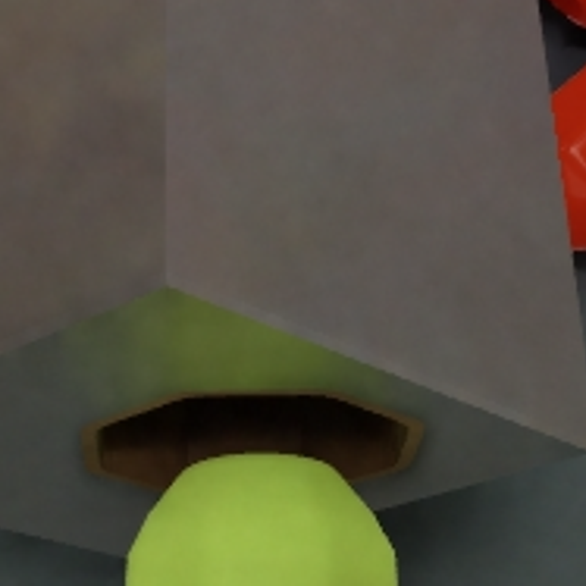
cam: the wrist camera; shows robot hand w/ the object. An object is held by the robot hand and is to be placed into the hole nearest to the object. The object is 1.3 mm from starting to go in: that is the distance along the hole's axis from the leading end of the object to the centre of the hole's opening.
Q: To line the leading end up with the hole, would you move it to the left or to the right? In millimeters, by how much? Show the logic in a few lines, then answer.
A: Leading end at x=259, y=475, hole at x=251, y=448
Gap along the axis ≈ 1.3 mm
Pushed straight in, it lands at x=258, y=456
Its miss has a component of 7.2 px to the right
Scale that way ≈ 14.4 px/mm
Offset = 7.2 / 14.4 = 0.5 mm
Final answer: Left, 0.5 mm

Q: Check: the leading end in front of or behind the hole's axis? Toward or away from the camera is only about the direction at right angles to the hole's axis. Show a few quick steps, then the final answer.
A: Leading end at x=259, y=475, hole at x=251, y=448
Gap along the axis ≈ 1.3 mm
Pushed straight in, it lands at x=258, y=456
Its miss has a component of 8.4 px away from the viewer
Scale that way ≈ 4.53 px/mm
Offset = 8.4 / 4.53 = 1.9 mm
Final answer: Behind

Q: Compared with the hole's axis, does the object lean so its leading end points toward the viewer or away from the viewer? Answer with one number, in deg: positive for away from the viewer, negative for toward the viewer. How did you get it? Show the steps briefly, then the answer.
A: If it were straight, the object would be seen about 73° from end-on
It's seen about 73° from end-on
Its back end leans 73 - 73 = 0°
Final answer: 0

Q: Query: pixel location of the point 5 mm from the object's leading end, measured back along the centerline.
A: x=259, y=547

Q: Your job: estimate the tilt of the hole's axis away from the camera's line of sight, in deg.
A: 72°

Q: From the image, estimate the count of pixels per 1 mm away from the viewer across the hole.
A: 4.6

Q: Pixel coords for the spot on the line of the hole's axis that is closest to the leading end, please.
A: x=251, y=467
